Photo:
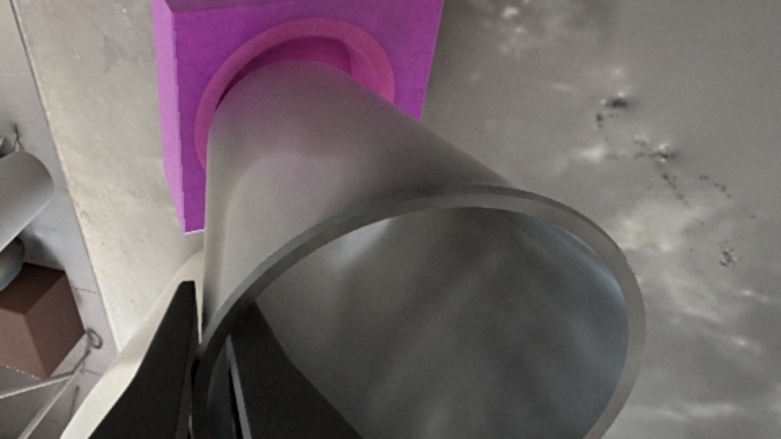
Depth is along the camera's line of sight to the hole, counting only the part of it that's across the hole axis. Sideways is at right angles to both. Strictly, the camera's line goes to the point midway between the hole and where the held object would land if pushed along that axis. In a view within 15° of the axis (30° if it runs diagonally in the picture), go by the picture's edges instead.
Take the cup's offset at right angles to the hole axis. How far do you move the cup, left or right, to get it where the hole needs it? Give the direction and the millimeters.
6.1 mm right

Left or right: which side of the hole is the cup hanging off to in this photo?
left

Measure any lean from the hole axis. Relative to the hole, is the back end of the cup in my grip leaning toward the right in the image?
No

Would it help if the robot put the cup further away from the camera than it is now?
Yes

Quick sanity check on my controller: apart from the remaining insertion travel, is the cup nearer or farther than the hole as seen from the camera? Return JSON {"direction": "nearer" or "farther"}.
{"direction": "nearer"}

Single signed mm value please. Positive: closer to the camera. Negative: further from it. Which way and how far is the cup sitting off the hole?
4.4

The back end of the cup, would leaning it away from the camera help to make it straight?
Yes

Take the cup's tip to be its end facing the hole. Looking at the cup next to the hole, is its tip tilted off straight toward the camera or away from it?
Its tip is tilted off away from the camera.
